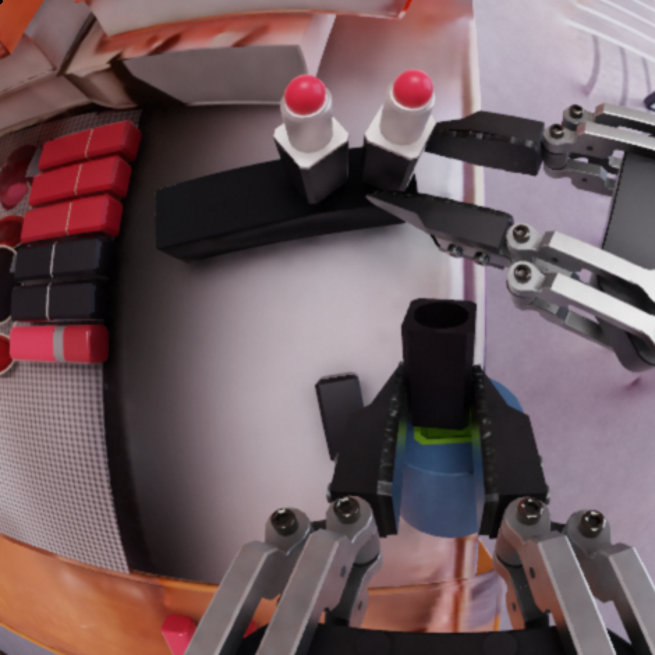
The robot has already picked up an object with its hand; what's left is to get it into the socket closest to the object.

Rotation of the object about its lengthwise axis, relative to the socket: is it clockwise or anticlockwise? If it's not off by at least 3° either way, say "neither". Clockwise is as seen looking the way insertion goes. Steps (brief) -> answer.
Across its leading end, its midline runs from [413, 409] to [468, 413]
Matched to the socket, that would run from [412, 412] to [468, 410]
So it's rolled about 10° clockwise
=> Clockwise
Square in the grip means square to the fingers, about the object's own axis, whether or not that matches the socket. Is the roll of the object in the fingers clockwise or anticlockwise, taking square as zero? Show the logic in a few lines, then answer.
Across its leading end, its midline runs from [413, 409] to [468, 413]
Square in the fingers, that would run from [412, 411] to [468, 411]
So it's rolled about 6° clockwise
=> Clockwise
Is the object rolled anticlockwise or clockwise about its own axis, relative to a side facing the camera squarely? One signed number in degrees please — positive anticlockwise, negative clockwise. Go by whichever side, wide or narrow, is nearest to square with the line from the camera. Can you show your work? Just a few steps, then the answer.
Across its leading end, its midline runs from [413, 409] to [468, 413]
Square to the camera, that would run from [412, 411] to [468, 411]
So it's rolled about 6° clockwise
=> -6
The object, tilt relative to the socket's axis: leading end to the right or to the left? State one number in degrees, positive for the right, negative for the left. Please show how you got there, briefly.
Leading end at [440, 411]
30 mm back along its center line: [440, 339]
If it were straight, that would be at [438, 340]
The difference has a component of 2.1 px to the right
At about 3.26 px/mm, that's 2.1 / 3.26 = 0.6 mm
Its back end leans asin(0.6 / 30) = 1° that way, so its leading end points to the left
=> -1
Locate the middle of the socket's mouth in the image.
[451, 415]
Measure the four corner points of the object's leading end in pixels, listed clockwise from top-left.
[417, 391], [469, 395], [466, 433], [408, 428]
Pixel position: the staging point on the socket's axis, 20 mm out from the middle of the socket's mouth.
[451, 370]
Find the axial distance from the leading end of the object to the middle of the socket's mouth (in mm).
1.5 mm
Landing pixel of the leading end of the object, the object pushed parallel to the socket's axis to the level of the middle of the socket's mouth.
[440, 414]
